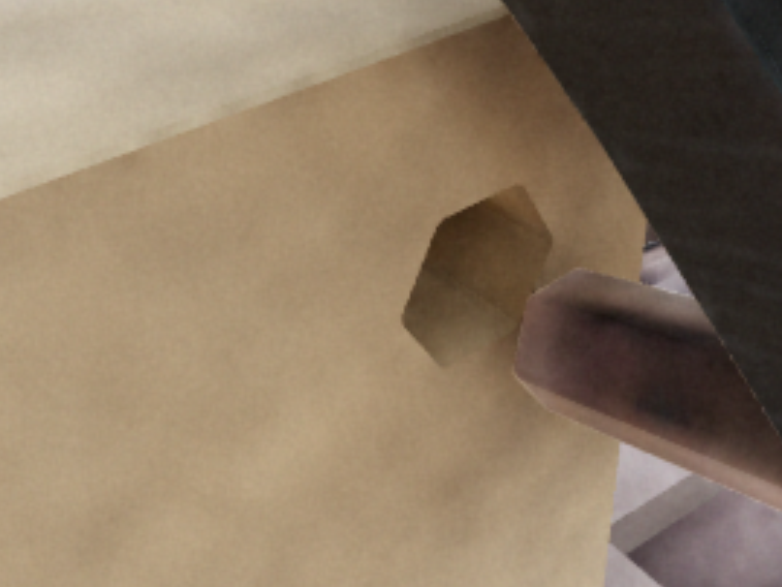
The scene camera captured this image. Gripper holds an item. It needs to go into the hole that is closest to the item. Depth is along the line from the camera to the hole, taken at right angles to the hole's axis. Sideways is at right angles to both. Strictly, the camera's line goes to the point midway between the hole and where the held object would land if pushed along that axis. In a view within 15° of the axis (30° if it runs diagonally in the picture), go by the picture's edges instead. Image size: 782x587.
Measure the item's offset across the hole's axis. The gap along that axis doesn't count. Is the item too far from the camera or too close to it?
Too far from the camera, by 7.3 mm.

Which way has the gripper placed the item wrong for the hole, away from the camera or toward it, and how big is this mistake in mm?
Away from the camera, 7.3 mm.

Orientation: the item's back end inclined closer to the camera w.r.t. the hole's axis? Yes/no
yes

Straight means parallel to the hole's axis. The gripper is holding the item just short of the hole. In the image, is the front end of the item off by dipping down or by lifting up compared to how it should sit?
down

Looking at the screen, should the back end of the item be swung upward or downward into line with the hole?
downward

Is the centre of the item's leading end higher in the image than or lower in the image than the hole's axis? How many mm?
0.5 mm lower

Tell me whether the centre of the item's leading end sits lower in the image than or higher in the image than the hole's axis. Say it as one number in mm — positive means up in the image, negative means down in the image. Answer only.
-0.5

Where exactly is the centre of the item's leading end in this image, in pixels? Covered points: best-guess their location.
(555, 335)

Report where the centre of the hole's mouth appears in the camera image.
(480, 278)

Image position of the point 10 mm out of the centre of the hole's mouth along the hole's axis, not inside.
(583, 347)

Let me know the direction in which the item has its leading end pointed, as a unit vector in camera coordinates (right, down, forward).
[-0.55, -0.15, 0.82]

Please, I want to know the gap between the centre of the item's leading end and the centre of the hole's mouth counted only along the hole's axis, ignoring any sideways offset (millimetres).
3.5

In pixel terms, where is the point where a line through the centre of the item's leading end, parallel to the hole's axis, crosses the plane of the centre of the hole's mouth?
(522, 314)

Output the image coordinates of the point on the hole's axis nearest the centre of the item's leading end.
(513, 300)

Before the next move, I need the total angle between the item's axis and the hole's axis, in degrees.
15
